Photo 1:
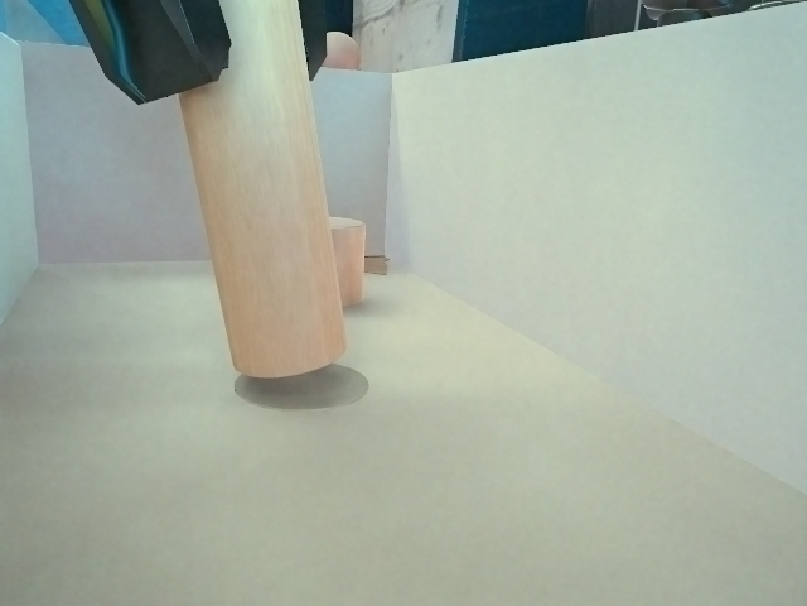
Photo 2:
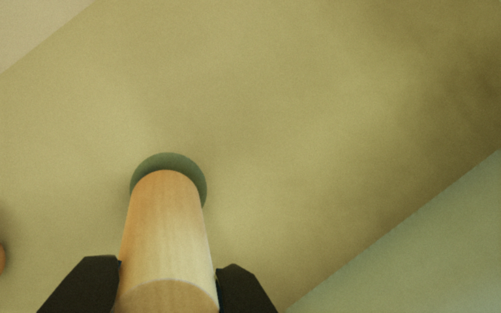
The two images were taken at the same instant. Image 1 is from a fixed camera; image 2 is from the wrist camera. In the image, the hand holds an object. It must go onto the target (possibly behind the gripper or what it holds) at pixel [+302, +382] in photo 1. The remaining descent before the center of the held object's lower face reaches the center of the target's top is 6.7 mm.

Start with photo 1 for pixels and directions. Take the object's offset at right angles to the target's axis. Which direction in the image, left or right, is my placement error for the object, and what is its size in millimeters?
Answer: Left, 3 mm

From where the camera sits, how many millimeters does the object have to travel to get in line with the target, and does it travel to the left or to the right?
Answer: 3 mm, to the right

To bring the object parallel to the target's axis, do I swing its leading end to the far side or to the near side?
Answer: near side

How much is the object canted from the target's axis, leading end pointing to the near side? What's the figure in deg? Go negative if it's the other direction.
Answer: -2.2

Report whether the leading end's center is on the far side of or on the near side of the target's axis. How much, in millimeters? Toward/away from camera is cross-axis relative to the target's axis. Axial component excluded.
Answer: far side, 2 mm

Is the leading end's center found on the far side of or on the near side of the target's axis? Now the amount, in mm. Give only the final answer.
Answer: far side, 2 mm

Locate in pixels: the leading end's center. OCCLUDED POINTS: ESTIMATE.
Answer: (291,354)

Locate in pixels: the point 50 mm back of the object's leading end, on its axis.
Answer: (256,156)

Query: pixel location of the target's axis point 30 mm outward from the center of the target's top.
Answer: (304,266)

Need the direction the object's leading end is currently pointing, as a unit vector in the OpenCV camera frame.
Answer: [0.11, 0.95, 0.30]

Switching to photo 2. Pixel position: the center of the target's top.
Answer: (168,190)

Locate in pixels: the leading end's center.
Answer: (165,201)

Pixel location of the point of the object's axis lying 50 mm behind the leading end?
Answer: (165,257)

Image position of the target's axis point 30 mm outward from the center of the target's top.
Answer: (159,206)

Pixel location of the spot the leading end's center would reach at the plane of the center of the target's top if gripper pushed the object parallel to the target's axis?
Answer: (167,198)

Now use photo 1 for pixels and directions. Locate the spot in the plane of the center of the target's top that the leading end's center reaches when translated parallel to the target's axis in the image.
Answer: (290,379)

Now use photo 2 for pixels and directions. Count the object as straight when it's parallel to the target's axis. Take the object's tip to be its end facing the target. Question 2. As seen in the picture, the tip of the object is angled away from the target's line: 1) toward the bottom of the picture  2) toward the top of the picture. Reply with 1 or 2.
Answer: 2

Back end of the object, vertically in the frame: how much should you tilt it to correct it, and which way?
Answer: 7.9°, up
